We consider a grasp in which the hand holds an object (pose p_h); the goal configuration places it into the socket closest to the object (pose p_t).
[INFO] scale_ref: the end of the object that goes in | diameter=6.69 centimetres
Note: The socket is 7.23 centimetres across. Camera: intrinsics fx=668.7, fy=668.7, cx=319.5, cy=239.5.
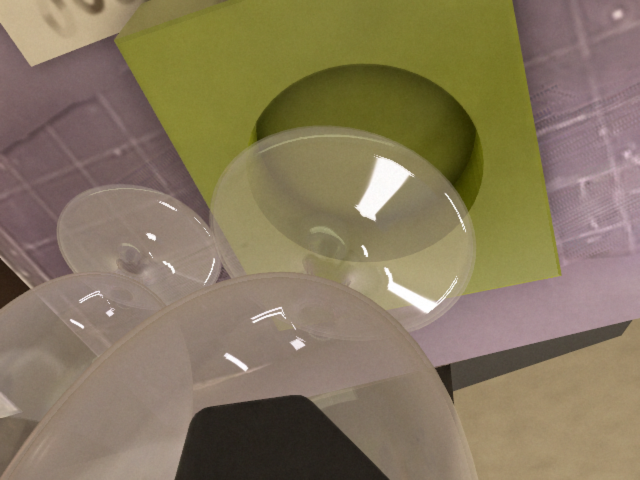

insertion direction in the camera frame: [0.07, -0.64, 0.77]
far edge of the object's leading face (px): (334, 336)
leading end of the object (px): (338, 243)
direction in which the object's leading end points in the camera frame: [0.21, -0.61, 0.77]

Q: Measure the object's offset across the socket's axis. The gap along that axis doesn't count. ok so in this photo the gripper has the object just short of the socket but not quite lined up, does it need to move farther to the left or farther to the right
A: farther to the right

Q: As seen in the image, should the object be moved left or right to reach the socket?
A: Right

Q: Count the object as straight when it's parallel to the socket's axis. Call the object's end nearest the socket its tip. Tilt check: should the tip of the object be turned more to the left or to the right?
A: left

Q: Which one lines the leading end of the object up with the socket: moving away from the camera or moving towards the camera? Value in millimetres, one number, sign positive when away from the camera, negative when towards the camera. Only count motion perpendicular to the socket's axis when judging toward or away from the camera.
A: 8.3

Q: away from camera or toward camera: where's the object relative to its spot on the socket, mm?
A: toward camera, 8.3 mm
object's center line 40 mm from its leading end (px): (301, 364)
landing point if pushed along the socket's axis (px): (346, 150)
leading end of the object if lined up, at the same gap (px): (359, 269)

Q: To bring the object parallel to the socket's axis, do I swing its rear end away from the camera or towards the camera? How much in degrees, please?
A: away, 1°
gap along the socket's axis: 43.6 mm
